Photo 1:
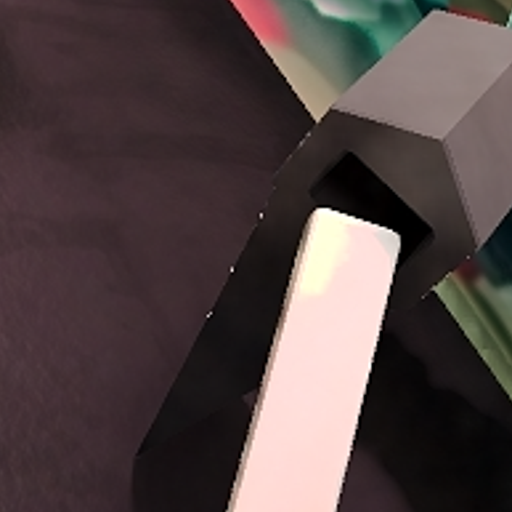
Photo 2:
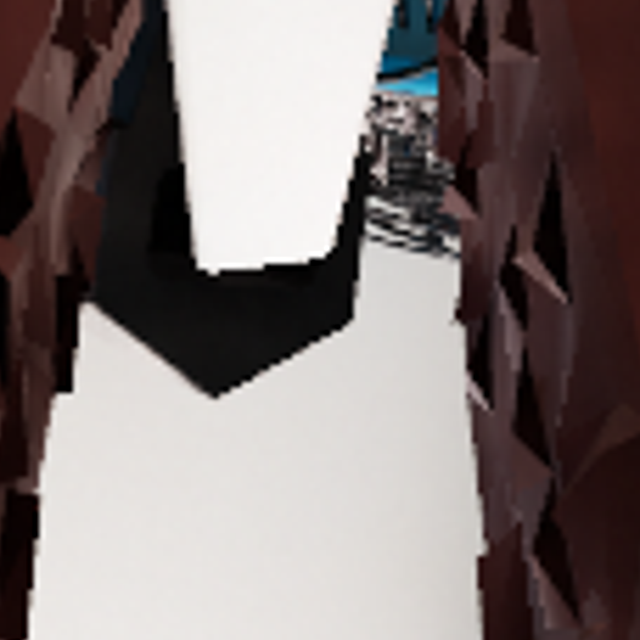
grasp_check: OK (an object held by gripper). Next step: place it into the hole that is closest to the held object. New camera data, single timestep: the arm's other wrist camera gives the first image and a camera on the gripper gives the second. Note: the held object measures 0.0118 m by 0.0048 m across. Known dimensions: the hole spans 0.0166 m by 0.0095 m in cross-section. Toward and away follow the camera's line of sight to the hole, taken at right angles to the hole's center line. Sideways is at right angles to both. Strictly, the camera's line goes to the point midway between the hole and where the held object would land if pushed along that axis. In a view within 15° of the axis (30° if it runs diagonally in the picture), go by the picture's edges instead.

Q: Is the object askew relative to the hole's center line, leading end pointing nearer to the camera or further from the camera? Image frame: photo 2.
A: Further
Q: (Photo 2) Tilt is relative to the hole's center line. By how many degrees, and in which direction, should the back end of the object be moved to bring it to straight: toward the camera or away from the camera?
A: 28°, away from the camera
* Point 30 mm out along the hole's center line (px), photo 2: [395, 283]
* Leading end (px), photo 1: [354, 225]
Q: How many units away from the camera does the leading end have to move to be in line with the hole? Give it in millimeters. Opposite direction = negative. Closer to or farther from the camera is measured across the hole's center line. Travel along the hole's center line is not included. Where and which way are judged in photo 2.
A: -0.4
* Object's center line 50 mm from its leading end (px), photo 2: [271, 106]
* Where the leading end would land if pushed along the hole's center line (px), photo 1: [369, 210]
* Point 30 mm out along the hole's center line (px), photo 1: [259, 334]
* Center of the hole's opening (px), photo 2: [238, 228]
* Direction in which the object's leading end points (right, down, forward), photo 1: [0.28, -0.91, 0.31]
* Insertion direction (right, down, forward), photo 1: [0.55, -0.59, 0.60]
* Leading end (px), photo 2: [262, 237]
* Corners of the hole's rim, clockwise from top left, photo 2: [159, 164], [328, 181], [315, 290], [143, 277]
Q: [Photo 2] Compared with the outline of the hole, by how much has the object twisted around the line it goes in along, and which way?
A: Anticlockwise, 11°.
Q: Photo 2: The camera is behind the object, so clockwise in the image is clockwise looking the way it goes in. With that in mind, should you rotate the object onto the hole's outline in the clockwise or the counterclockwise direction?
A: Rotate it in the clockwise direction.
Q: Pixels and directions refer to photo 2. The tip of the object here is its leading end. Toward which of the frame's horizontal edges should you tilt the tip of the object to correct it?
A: Toward the top edge
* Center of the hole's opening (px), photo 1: [370, 213]
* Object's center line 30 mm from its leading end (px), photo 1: [299, 439]
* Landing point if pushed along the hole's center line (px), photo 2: [242, 231]
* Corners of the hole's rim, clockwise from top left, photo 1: [345, 144], [440, 236], [395, 278], [304, 191]
